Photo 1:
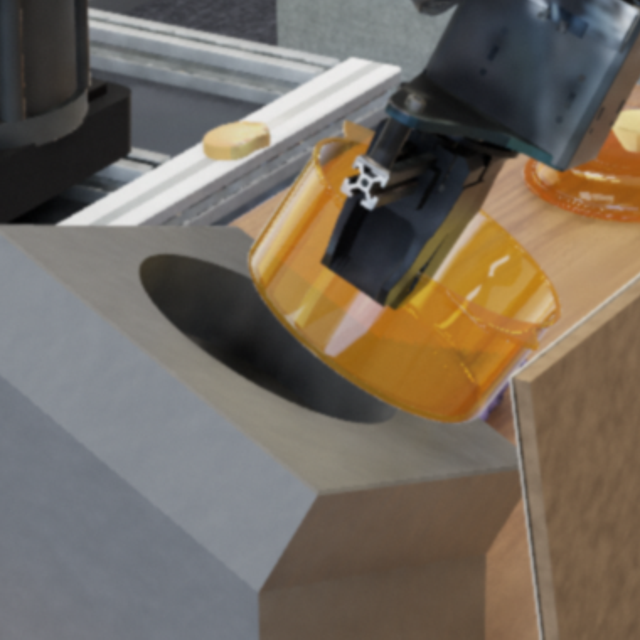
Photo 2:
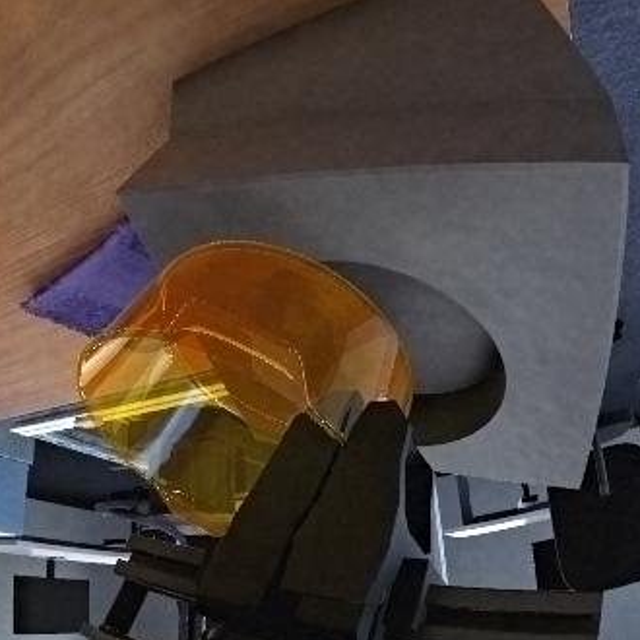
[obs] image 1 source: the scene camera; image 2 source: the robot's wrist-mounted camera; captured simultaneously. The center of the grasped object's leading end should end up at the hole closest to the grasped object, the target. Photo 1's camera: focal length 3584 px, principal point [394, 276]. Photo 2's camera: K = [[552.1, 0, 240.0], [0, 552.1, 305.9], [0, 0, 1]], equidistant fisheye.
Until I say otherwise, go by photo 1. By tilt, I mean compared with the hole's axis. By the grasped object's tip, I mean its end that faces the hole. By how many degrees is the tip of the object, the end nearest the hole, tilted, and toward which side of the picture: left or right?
5° to the left
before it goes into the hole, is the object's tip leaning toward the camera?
no
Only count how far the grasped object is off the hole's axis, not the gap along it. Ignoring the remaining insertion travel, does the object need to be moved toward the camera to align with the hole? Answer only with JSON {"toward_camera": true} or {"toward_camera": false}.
{"toward_camera": true}
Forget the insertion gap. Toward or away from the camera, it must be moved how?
Toward the camera
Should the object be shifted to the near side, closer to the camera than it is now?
Yes
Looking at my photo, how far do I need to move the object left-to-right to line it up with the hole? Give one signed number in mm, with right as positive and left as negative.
-22.4 mm
